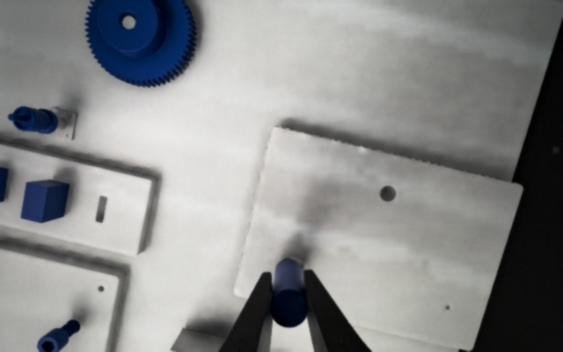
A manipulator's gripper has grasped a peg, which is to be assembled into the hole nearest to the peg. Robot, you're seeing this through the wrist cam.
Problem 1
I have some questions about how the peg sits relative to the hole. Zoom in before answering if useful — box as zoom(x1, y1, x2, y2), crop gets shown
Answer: zoom(220, 210, 350, 340)
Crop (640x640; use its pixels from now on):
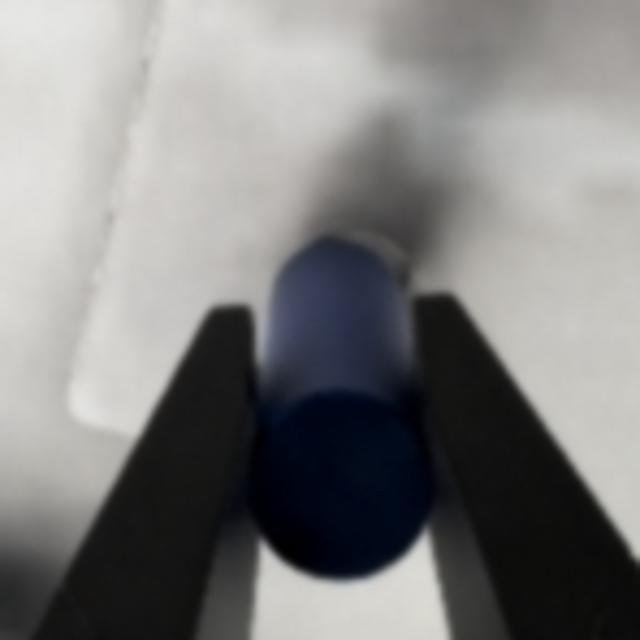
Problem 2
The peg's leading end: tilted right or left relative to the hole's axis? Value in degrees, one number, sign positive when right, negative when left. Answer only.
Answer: 0
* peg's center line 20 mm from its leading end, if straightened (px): (336, 387)
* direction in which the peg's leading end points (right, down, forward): [0.02, 0.03, 1.00]
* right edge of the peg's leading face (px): (402, 305)
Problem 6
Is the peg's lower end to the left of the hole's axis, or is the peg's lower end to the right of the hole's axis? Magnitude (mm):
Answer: left, 2.0 mm
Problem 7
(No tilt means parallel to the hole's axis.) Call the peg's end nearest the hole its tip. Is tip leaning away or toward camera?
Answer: away
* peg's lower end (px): (336, 306)
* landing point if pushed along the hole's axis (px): (335, 297)
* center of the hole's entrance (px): (352, 298)
